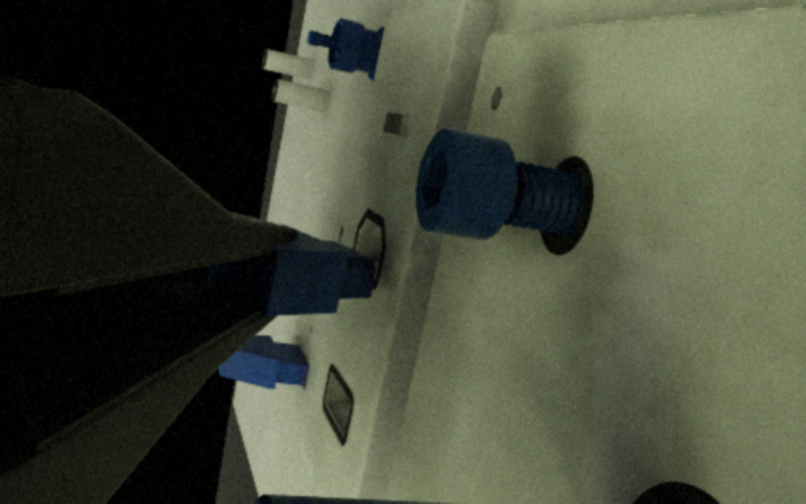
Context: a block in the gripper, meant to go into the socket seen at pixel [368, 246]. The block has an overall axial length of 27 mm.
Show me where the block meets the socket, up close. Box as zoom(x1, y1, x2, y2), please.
zoom(150, 130, 450, 430)
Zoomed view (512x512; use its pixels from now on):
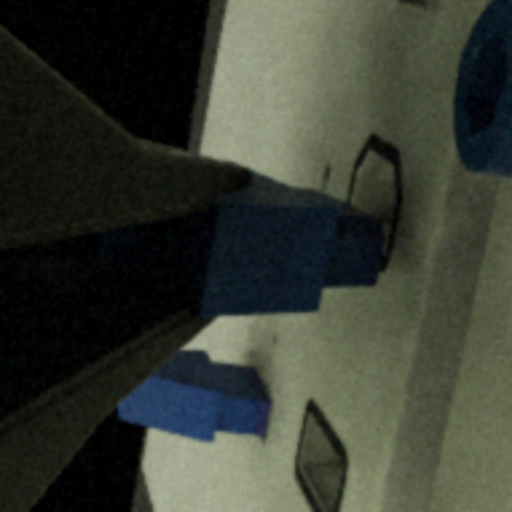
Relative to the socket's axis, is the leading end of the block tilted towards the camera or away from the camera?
Away
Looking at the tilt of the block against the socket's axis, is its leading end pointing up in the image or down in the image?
Up
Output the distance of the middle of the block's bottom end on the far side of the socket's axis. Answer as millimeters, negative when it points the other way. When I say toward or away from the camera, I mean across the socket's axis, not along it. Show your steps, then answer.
Leading end at (338, 233), socket at (373, 198)
Gap along the axis ≈ 7.3 mm
Pushed straight in, it lands at (395, 242)
Its miss has a component of 28.6 px towards the camera
Scale that way ≈ 2.37 px/mm
Offset = 28.6 / 2.37 = 12.1 mm
Answer: -12.1
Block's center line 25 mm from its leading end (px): (167, 232)
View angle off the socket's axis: 73 degrees
